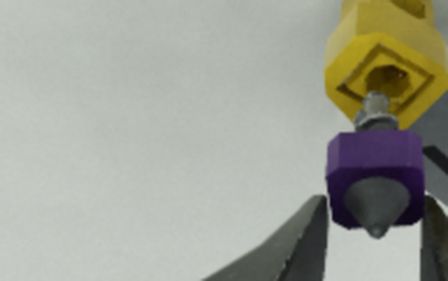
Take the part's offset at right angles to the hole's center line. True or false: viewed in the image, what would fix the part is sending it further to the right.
True
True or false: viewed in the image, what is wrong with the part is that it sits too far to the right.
False
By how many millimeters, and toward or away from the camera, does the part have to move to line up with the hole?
3.0 mm away from the camera.
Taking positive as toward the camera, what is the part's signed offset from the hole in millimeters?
+3.0 mm
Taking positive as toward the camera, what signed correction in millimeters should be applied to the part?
-3.0 mm
